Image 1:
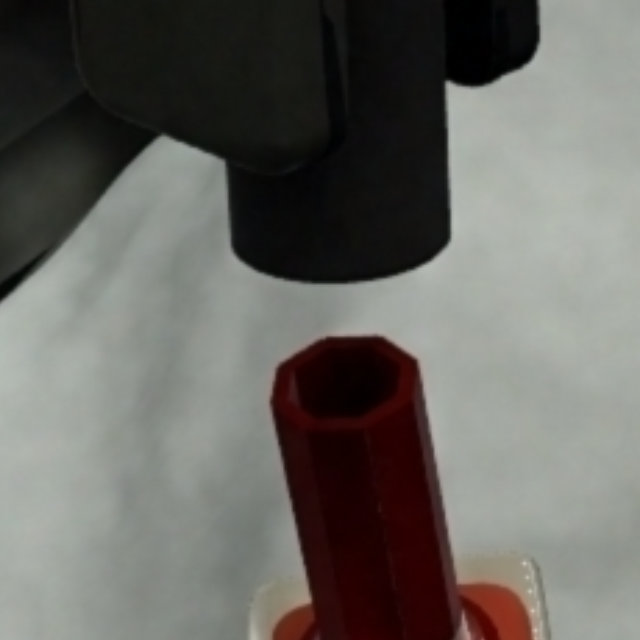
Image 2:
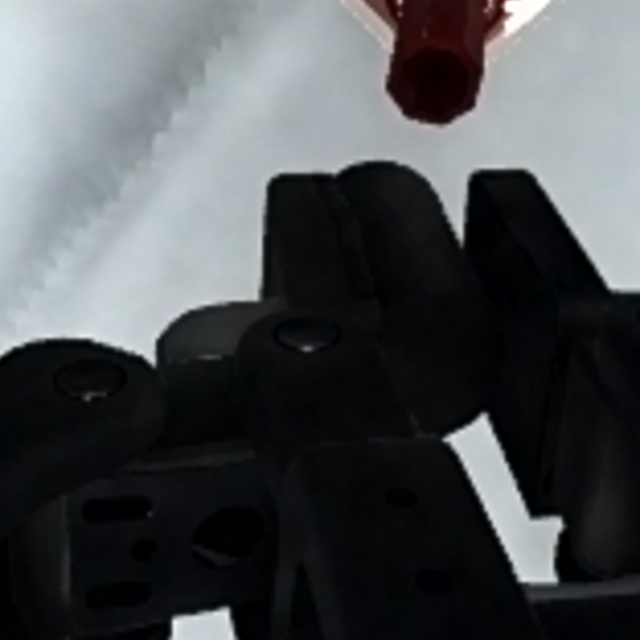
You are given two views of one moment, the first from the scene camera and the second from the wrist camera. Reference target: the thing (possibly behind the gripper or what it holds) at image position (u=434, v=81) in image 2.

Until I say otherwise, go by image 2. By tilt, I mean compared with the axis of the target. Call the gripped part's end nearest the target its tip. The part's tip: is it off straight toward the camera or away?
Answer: Away, by 7°.
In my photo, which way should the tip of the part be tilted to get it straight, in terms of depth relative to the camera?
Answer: Toward the camera
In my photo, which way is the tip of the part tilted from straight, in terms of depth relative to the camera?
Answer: Away from the camera
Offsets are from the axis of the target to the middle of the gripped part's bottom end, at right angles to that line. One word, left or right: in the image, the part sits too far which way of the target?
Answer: left
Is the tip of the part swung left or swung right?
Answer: It's swung left.
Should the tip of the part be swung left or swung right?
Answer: It should be swung right.
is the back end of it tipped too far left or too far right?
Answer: right
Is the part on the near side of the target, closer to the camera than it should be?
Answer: No
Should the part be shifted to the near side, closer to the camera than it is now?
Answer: Yes
